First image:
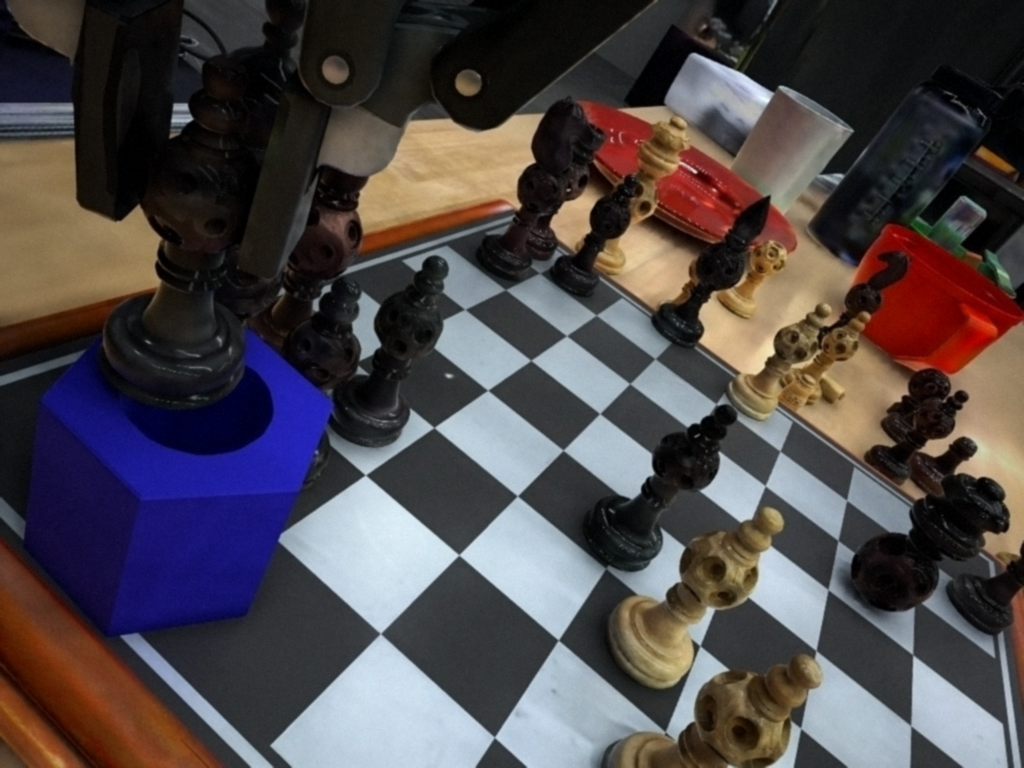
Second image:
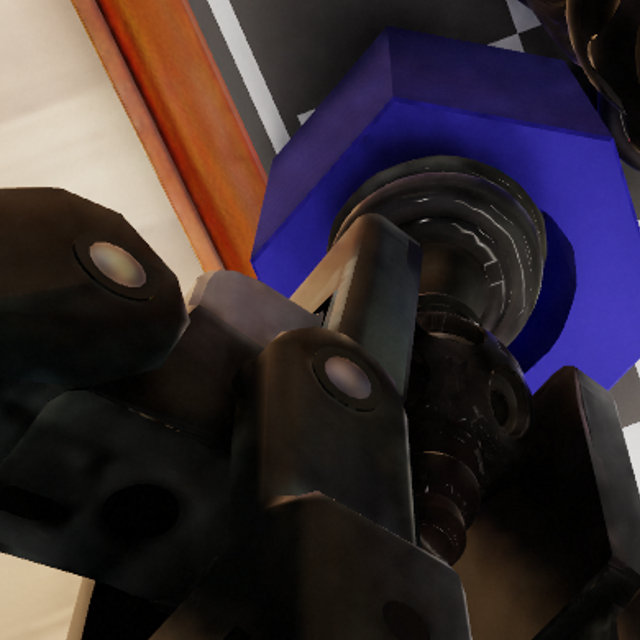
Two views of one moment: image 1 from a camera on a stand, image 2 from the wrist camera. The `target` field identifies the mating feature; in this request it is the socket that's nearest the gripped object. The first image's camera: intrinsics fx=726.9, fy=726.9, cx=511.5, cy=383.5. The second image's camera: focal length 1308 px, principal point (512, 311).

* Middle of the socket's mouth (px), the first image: (204, 400)
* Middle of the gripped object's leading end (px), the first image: (177, 362)
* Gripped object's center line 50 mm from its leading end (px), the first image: (210, 159)
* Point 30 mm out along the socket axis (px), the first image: (234, 292)
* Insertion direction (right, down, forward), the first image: [-0.43, 0.72, 0.54]
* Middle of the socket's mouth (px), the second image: (466, 297)
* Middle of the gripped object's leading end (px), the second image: (440, 259)
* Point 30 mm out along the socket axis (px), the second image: (483, 393)
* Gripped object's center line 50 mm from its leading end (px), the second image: (431, 443)
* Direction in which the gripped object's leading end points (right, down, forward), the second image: [-0.03, -0.41, 0.91]
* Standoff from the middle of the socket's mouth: 0.46 cm
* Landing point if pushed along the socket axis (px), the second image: (438, 247)
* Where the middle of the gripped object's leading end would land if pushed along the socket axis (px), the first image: (173, 378)

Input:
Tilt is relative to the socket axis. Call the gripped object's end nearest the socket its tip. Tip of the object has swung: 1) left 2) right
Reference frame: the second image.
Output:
2

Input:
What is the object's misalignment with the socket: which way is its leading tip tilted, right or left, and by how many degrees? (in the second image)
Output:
Right, 4 degrees

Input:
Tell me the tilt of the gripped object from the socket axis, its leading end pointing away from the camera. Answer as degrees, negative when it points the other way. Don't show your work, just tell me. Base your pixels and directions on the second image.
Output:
0

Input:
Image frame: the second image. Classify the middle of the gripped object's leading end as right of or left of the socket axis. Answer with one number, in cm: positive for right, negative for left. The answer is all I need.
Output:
-0.27

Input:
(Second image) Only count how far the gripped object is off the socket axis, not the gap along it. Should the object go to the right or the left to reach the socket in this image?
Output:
The right

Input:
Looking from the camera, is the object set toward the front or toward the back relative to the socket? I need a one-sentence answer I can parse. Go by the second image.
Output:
It is set toward the front.
